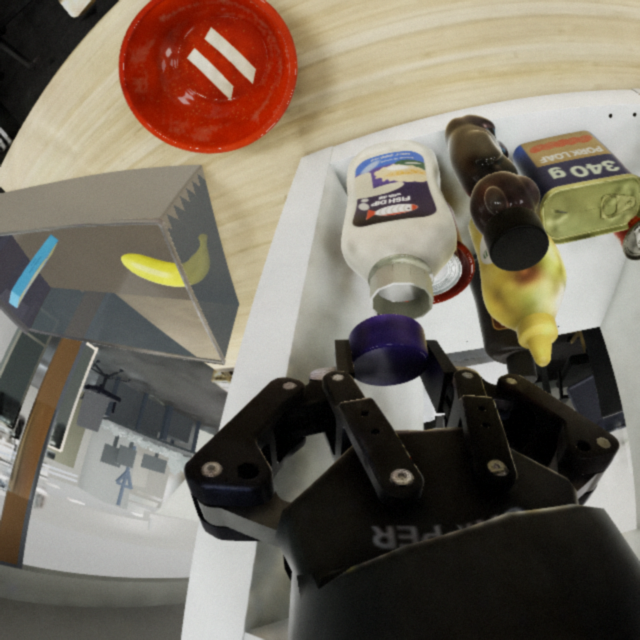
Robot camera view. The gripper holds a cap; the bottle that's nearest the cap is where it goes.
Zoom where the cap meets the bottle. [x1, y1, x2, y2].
[300, 250, 450, 400]
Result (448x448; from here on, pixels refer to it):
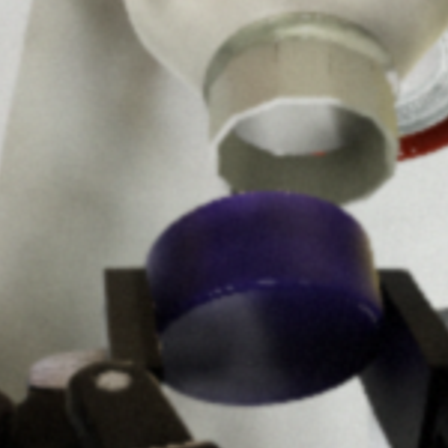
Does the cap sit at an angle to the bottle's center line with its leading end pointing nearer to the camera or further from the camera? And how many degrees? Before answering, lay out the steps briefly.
If it were straight, the cap would be seen about 59° from end-on
It's seen about 56° from end-on
Its rear end leans 59 - 56 = 3° nearer to the camera, so its leading end points further from the camera
=> 3° further
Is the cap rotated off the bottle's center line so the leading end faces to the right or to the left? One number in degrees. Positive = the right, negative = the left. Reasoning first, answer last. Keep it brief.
Leading end at (256, 264)
10 mm back along its center line: (262, 313)
If it were straight, that would be at (255, 315)
The difference has a component of 6.3 px to the right
At about 5.91 px/mm, that's 6.3 / 5.91 = 1.1 mm
Its rear end leans asin(1.1 / 10) = 6° that way, so its leading end points to the left
=> -6
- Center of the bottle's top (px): (303, 160)
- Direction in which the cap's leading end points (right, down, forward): [0.02, -0.79, 0.62]
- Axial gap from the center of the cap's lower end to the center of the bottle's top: 22.5 mm
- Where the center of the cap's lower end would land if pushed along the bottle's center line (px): (256, 161)
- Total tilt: 7°
